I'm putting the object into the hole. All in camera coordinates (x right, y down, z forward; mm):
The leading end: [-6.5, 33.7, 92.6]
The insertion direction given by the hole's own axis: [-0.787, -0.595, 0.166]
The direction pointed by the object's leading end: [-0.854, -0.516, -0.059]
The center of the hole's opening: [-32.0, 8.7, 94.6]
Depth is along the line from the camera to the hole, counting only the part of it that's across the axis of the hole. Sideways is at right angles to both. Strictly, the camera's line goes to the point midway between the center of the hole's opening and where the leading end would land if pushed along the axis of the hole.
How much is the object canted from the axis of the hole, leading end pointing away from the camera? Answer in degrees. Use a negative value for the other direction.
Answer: -11
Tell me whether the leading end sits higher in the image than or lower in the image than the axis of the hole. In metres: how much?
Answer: Lower, 0.0032 m
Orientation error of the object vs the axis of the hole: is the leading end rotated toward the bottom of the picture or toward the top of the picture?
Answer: Down
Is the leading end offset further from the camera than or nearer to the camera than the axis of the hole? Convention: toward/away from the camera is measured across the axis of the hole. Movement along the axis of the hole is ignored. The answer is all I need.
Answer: Further
